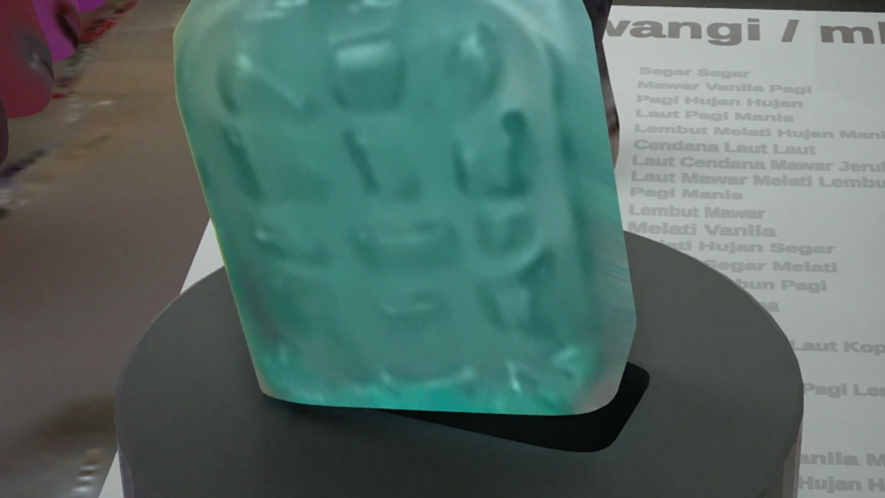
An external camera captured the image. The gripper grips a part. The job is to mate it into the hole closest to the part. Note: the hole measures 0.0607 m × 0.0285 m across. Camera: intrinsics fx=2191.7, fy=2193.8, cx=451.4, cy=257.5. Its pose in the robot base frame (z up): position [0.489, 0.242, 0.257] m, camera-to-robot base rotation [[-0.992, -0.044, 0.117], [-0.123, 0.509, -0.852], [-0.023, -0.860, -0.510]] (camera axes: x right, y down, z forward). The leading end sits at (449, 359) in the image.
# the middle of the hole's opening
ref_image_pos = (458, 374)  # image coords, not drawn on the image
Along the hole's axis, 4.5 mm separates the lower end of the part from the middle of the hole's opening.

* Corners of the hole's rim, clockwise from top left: (330, 297), (660, 366), (602, 461), (254, 382)
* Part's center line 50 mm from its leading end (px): (392, 104)
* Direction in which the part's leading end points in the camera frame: [0.17, 0.79, 0.59]
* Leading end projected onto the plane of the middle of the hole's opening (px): (449, 382)

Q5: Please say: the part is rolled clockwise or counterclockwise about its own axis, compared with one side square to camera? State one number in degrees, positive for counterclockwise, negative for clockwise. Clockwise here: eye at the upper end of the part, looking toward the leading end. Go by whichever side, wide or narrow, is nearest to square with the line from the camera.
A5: -23

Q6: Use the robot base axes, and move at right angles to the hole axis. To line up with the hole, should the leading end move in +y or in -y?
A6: -y

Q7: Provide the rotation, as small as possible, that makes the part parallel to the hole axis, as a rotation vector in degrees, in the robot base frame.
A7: [7, -8, 0]

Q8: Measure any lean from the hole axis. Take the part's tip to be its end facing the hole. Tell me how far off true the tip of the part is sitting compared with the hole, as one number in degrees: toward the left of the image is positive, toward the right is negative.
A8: -8°

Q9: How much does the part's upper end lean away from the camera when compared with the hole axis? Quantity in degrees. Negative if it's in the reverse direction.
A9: -6

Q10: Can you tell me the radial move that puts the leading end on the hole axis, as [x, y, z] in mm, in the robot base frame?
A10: [-1.1, -2.6, 0.0]

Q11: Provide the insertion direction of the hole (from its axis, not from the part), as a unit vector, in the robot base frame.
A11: [0.00, 0.00, -1.00]

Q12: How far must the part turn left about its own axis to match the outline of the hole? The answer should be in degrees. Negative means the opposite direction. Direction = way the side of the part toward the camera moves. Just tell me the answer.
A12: 8

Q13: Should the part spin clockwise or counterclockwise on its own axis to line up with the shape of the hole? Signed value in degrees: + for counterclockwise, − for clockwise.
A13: -8

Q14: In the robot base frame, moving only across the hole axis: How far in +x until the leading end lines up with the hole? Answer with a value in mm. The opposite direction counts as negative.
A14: -1.1

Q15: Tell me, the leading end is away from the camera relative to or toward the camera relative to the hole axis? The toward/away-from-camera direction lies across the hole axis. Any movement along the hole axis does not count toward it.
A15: Toward

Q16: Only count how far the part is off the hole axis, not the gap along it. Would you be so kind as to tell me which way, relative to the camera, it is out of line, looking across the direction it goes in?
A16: Toward the camera
